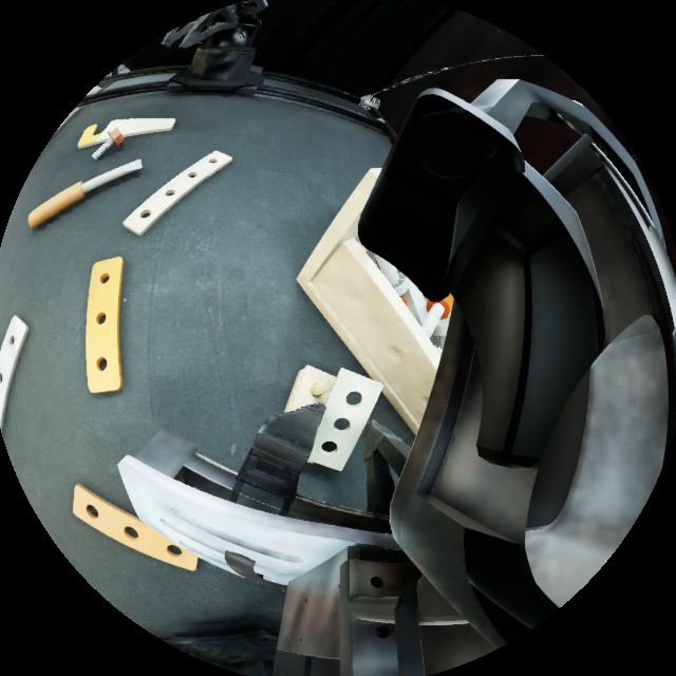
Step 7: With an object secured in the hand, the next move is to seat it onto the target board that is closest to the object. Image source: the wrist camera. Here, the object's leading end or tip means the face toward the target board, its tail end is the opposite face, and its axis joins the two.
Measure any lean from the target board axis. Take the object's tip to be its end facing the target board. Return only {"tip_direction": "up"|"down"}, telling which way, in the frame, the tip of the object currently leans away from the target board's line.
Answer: {"tip_direction": "up"}
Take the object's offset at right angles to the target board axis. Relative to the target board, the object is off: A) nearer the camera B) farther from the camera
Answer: B
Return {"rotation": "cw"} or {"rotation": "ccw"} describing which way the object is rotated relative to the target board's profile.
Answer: {"rotation": "ccw"}
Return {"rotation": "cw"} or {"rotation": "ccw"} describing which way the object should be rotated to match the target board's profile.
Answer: {"rotation": "cw"}
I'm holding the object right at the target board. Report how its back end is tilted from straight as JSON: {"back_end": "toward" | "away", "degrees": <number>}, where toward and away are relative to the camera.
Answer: {"back_end": "toward", "degrees": 22}
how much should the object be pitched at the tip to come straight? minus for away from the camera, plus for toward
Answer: +22°
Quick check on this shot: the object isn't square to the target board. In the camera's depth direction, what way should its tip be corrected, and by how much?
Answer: Toward the camera, 22°
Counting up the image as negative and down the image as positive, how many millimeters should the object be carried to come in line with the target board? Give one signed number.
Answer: -4.0 mm
